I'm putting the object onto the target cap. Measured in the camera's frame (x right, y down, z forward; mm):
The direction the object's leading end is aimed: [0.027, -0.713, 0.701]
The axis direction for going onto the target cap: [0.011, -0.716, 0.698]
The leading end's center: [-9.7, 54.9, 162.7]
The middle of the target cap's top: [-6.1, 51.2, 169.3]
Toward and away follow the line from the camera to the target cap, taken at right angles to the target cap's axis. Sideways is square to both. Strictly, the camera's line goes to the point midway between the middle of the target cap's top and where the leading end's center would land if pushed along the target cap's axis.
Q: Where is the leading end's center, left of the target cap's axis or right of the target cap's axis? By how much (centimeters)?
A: left, 0.4 cm

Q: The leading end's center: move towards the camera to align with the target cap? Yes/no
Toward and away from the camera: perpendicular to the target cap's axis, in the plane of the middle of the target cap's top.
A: no

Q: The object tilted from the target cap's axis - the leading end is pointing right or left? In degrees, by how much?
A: right, 1°

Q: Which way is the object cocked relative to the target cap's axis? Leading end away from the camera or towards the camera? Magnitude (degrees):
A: 0°
